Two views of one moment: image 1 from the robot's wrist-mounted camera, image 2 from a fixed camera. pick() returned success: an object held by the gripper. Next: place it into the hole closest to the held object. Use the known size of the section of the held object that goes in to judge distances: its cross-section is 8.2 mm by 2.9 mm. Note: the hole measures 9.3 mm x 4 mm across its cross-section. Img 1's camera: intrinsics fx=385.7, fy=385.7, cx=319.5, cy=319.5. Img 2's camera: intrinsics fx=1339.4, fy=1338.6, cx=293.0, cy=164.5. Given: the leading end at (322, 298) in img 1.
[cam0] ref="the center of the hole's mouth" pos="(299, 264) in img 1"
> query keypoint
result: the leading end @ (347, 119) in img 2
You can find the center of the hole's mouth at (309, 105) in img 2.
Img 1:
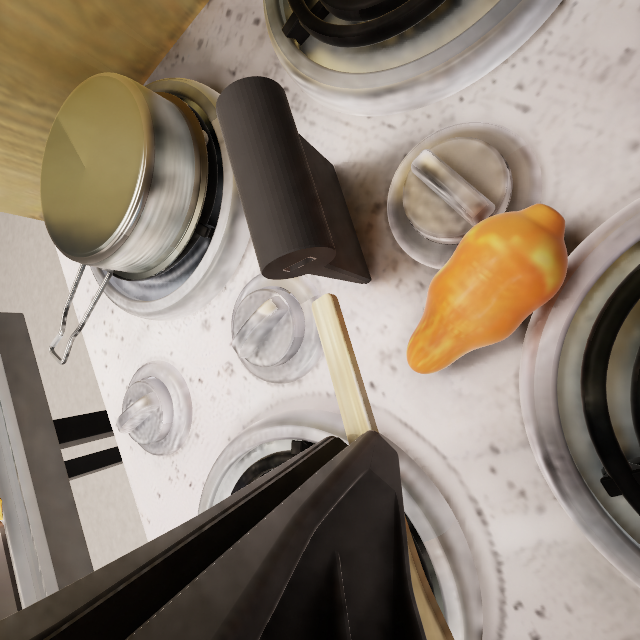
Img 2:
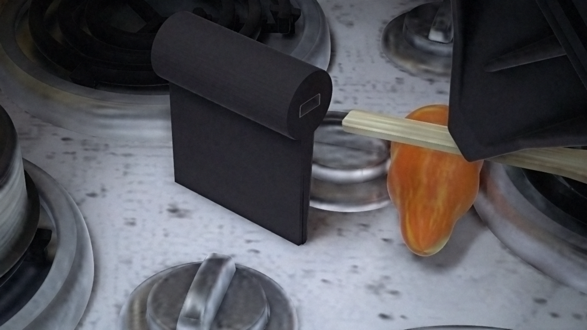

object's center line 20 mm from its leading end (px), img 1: (341, 363)
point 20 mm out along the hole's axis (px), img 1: (318, 328)
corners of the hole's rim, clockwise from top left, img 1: (283, 269), (308, 256), (315, 259), (290, 271)
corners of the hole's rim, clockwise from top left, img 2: (300, 105), (319, 93), (319, 104), (300, 117)
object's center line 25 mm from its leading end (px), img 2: (419, 133)
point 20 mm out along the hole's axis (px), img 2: (363, 129)
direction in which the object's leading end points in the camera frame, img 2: [-0.82, -0.18, 0.54]
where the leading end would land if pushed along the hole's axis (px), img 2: (316, 105)
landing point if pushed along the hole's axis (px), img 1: (310, 260)

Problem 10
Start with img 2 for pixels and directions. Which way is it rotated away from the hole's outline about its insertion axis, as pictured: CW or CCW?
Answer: CCW

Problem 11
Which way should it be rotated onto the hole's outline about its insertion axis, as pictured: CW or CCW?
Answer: CW

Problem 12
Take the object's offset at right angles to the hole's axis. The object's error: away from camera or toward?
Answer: Away from the camera.

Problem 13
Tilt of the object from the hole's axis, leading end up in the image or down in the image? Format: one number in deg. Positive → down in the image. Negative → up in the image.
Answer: 11

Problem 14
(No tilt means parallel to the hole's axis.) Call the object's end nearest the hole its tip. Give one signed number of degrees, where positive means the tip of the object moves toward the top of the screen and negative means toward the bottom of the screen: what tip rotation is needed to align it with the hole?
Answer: 11

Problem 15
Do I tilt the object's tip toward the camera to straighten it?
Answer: Yes.

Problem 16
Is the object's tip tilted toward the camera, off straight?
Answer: No.

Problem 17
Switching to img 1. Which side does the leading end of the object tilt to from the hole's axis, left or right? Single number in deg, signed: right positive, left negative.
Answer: 1
